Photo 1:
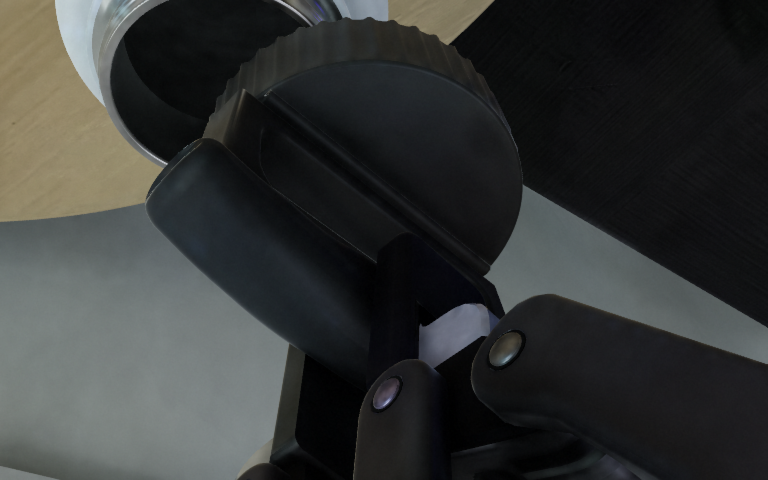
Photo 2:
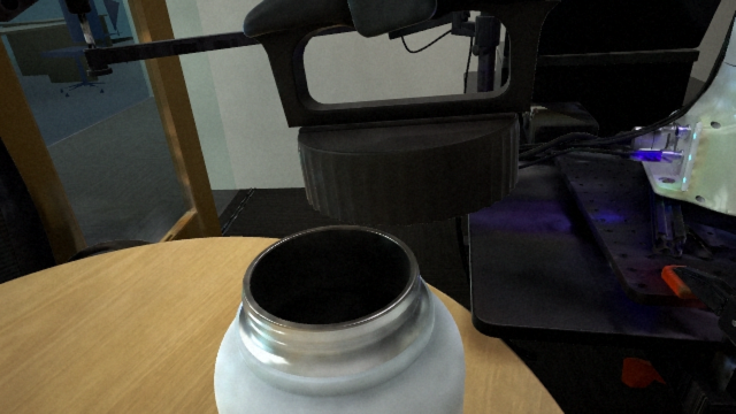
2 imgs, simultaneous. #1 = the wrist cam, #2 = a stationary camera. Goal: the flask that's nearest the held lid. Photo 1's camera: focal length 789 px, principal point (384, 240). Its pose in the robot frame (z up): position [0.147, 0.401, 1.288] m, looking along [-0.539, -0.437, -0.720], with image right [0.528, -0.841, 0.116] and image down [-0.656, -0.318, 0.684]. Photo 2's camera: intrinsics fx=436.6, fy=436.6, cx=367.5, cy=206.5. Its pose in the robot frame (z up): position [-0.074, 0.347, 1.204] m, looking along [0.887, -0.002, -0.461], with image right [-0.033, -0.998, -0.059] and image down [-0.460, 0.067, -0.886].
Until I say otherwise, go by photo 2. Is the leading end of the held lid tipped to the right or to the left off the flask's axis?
right
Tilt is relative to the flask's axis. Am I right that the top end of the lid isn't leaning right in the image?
Yes
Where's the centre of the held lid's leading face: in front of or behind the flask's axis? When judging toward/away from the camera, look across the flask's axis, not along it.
behind
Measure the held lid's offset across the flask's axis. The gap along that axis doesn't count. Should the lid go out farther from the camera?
No
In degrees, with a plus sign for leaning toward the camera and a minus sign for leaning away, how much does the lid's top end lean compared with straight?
-4°
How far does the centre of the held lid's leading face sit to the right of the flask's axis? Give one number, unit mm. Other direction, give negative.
27.7
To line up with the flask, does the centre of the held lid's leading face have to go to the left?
yes
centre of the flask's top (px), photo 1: (224, 94)
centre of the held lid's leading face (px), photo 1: (356, 158)
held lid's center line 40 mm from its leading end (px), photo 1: (372, 270)
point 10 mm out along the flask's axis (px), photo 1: (223, 118)
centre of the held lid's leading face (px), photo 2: (409, 181)
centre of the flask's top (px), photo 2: (331, 267)
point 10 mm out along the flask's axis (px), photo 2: (328, 242)
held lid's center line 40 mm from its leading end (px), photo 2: (397, 55)
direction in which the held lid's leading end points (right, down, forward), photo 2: [0.12, 0.91, 0.39]
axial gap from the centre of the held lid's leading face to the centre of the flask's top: 23.8 mm
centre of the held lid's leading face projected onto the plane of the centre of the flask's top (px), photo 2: (410, 241)
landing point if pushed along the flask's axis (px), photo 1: (347, 100)
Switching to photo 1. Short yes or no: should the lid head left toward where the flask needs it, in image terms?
Yes
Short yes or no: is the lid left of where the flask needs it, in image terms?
No
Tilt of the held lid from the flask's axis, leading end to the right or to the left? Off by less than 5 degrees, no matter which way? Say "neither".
neither
